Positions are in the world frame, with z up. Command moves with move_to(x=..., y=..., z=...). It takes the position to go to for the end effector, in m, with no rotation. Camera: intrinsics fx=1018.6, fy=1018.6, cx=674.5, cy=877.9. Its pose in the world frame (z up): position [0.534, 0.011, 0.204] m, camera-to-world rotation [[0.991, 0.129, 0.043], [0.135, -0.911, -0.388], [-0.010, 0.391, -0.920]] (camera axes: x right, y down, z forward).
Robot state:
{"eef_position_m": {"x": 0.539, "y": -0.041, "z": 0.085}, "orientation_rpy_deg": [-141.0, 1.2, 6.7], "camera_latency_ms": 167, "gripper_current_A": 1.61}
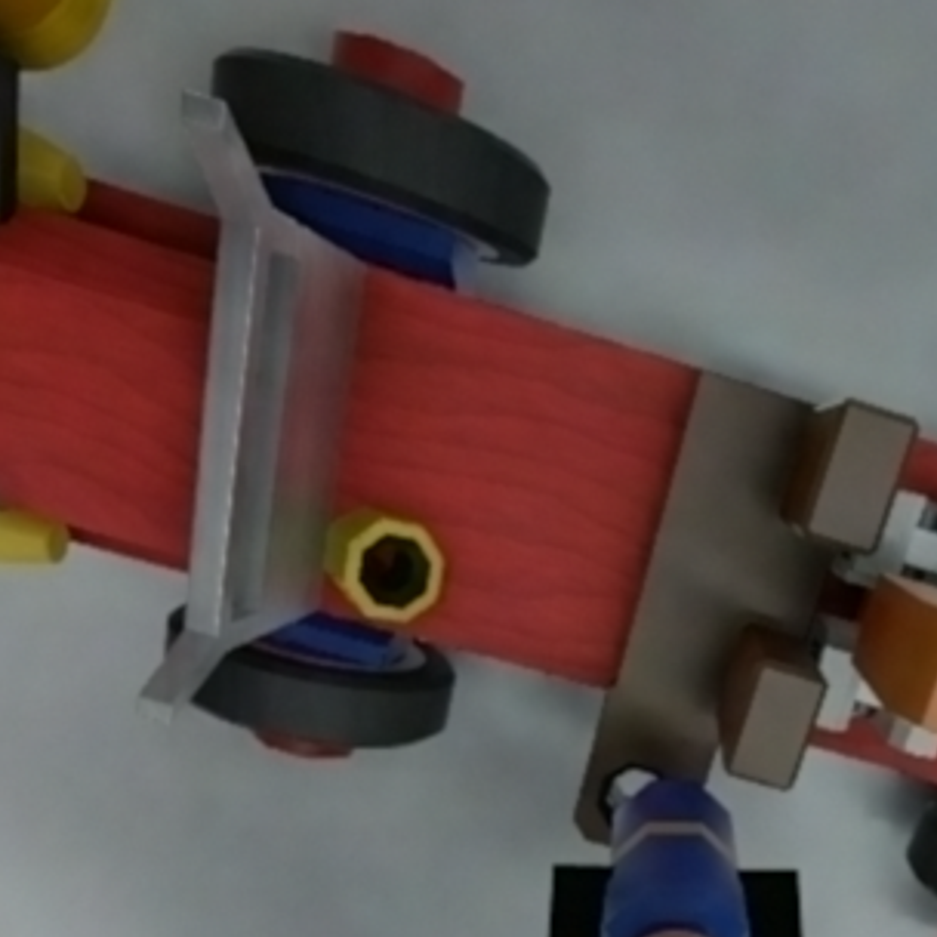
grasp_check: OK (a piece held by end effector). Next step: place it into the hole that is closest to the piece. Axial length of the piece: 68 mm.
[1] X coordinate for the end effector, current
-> 0.539 m
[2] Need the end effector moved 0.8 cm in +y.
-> move_to(x=0.539, y=-0.033, z=0.085)
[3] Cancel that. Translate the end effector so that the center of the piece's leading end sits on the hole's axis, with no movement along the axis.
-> move_to(x=0.534, y=-0.045, z=0.085)
